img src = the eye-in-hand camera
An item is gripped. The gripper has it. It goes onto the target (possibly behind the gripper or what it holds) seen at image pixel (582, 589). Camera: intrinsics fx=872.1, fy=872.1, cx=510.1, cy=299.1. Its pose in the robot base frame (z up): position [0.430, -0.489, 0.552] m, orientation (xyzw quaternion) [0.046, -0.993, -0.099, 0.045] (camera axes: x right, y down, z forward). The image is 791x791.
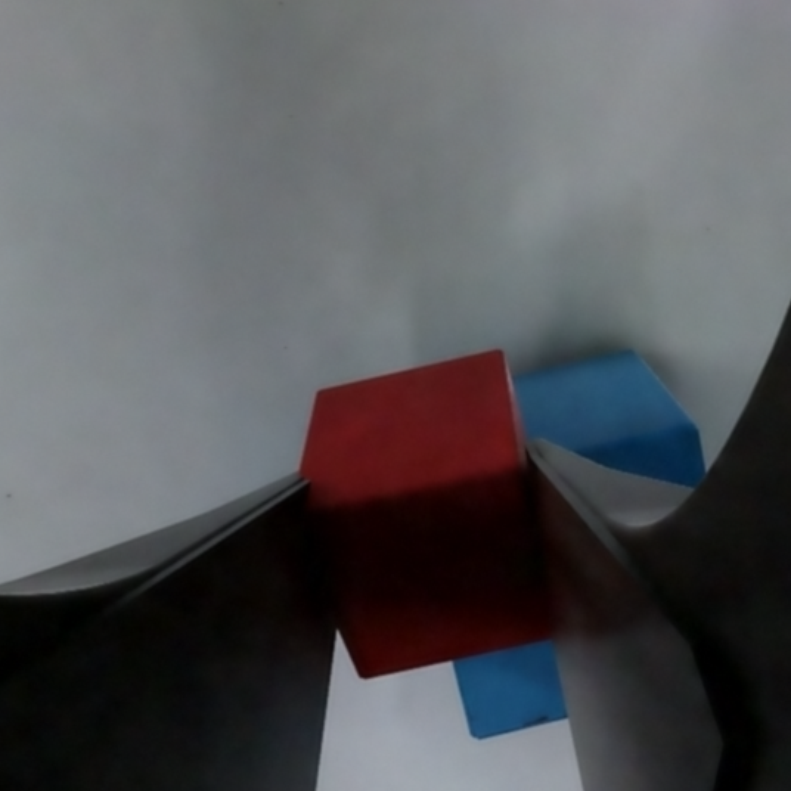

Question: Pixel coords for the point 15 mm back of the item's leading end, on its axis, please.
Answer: (433, 511)
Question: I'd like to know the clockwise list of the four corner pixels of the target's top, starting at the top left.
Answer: (406, 490), (699, 423), (743, 680), (471, 745)
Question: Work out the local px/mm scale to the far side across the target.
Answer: 5.3
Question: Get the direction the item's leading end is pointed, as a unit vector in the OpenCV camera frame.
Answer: [-0.07, -0.45, 0.89]
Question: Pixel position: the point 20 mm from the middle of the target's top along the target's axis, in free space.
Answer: (603, 659)
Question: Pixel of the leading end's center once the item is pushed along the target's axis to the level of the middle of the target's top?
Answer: (434, 430)
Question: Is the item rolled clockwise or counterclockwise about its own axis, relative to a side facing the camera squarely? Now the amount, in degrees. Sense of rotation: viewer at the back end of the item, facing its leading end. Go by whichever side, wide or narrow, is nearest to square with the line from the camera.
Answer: 15° counterclockwise
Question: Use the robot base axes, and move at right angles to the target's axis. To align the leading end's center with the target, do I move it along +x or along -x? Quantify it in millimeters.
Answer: 27.6 mm -x
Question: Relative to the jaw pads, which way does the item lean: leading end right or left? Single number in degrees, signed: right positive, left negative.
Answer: 1
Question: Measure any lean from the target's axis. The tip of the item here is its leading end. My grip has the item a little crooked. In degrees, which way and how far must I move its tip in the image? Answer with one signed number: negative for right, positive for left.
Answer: 3°
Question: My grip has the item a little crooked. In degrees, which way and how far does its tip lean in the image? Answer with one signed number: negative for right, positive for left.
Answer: -3°
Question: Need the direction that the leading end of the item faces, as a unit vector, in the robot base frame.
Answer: [0.02, -0.26, -0.97]
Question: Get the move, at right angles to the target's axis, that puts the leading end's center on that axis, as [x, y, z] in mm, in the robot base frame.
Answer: [-27.6, 26.8, 0.0]
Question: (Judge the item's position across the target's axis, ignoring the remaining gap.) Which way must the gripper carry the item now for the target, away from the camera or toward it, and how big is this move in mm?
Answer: Away from the camera, 33.2 mm.
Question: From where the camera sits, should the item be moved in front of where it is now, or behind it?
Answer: behind
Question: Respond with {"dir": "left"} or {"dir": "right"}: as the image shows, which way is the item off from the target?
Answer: {"dir": "left"}
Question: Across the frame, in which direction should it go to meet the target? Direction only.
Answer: right
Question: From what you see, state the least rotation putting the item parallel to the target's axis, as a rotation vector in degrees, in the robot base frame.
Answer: [15, 1, 0]
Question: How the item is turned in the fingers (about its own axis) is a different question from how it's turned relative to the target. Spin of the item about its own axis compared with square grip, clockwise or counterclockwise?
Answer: Counterclockwise
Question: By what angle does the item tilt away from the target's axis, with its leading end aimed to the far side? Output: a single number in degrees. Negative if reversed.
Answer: -15
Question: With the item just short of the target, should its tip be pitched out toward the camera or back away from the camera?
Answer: Back away from the camera
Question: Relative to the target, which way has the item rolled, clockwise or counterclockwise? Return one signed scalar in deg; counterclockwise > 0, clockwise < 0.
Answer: 2
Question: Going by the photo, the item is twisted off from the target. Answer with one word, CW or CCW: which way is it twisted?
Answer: CCW
